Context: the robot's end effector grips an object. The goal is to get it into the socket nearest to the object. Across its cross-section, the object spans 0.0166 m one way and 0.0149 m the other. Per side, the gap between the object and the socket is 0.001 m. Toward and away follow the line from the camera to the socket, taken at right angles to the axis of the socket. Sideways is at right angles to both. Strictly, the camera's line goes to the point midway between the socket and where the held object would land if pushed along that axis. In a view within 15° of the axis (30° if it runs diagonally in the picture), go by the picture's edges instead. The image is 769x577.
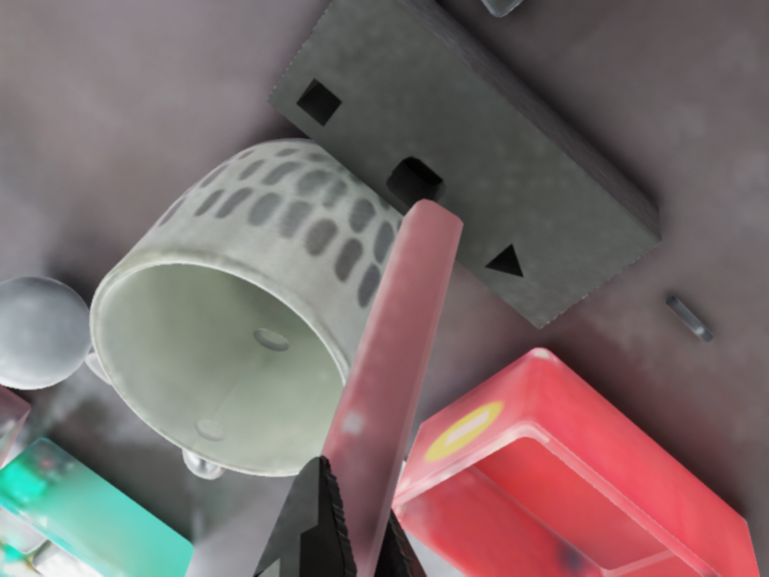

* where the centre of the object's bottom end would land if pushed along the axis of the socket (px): (451, 181)

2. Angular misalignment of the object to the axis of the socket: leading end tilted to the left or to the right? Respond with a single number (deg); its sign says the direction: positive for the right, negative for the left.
-5.2

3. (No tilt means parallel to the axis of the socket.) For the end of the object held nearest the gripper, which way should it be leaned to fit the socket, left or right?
left
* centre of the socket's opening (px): (415, 185)

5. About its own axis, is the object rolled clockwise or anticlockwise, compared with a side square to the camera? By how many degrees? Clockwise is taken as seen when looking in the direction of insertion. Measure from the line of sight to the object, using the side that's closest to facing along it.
19.8 deg clockwise

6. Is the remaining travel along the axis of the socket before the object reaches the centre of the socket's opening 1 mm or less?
no
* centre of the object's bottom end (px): (432, 223)
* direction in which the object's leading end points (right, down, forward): [0.24, -0.70, 0.67]

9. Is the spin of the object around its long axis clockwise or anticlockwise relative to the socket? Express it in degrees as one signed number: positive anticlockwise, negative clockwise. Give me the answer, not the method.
4.8

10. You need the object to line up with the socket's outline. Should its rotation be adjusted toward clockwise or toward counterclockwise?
It should be adjusted toward clockwise.

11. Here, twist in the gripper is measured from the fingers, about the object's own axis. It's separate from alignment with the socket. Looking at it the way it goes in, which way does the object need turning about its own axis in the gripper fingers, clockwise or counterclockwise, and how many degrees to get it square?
12.9° clockwise

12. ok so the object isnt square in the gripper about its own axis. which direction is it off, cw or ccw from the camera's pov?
ccw

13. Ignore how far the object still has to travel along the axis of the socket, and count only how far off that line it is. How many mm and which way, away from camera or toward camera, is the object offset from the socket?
8 mm toward the camera.

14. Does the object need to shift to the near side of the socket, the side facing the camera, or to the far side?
far

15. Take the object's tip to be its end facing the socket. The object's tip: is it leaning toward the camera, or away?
toward

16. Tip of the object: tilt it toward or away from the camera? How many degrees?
Away, 8.9°
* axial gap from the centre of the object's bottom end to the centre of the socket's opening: 30 mm
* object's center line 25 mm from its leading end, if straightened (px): (413, 267)
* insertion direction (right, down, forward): [0.27, -0.56, 0.78]
